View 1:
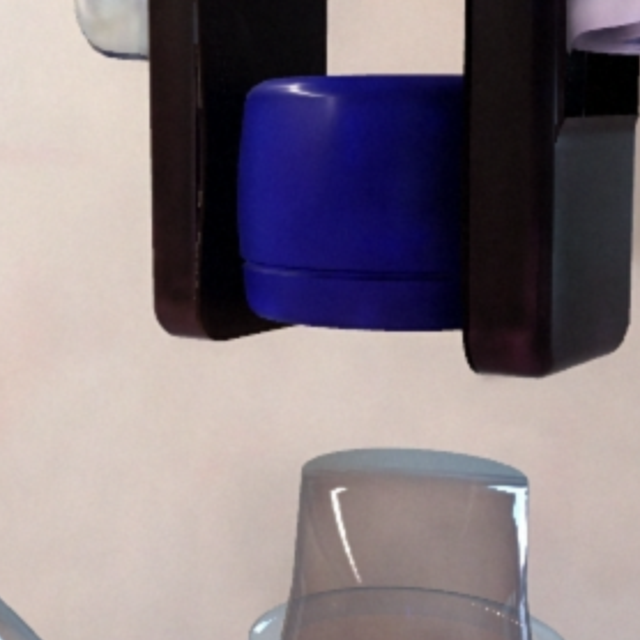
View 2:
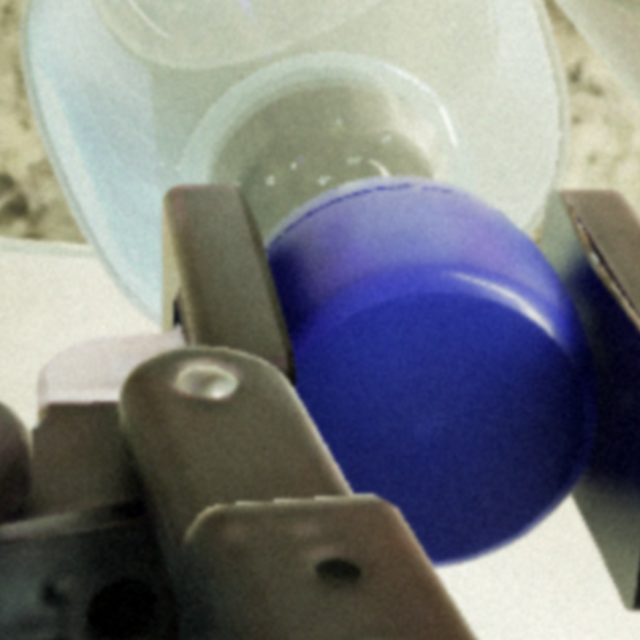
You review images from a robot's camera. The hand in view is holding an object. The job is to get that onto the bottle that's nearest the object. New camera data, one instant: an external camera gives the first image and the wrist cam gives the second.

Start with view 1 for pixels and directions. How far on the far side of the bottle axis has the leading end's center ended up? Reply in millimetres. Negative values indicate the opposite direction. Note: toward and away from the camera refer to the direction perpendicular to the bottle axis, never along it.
-2.1
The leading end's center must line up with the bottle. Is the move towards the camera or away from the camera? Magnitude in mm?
Away, 2.1 mm
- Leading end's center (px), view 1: (393, 311)
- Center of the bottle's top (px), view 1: (413, 473)
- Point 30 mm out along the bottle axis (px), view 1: (426, 172)
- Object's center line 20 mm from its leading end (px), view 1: (400, 99)
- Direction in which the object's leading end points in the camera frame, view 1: [0.00, 0.97, 0.23]
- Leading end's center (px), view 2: (387, 313)
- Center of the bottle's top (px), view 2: (348, 267)
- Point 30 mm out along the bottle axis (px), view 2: (391, 414)
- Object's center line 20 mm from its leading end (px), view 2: (424, 421)
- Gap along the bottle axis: 16.7 mm
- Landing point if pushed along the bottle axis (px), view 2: (363, 239)
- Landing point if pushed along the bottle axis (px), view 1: (387, 477)
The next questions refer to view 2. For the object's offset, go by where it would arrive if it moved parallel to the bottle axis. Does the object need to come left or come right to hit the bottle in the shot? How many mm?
Left, 2.2 mm
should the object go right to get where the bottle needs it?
no
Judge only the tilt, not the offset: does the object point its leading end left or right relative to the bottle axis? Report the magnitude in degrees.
Left, 1 deg
